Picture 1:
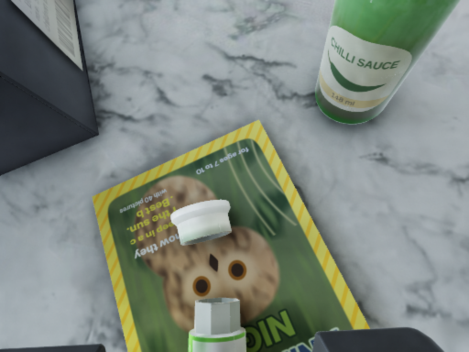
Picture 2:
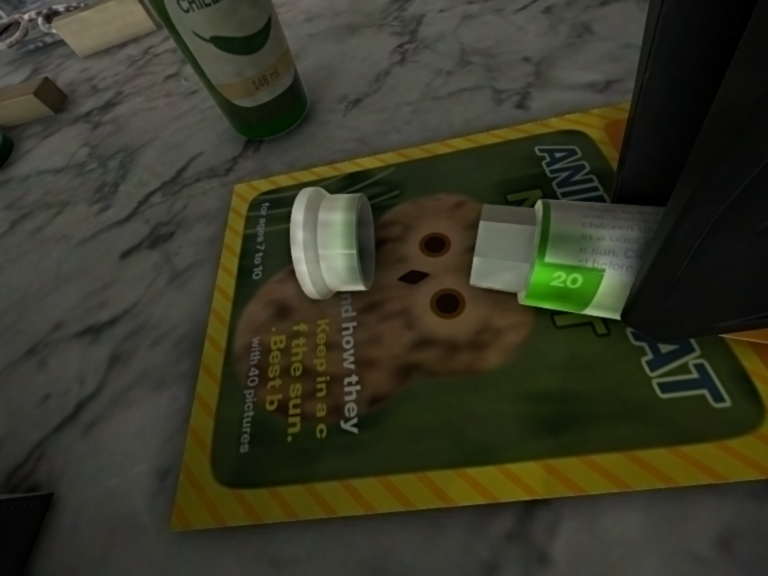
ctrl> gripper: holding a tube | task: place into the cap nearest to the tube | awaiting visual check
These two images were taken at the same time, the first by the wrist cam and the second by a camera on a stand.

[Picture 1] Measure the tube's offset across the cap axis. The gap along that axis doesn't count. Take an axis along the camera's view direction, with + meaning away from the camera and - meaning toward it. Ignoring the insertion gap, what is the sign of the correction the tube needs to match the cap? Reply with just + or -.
-
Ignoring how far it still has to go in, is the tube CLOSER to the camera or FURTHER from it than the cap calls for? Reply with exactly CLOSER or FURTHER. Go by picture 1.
FURTHER
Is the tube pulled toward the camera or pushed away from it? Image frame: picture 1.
pushed
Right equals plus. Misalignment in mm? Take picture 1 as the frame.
-2 mm
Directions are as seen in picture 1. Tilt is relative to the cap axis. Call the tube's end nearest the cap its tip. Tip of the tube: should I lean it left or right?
Left.
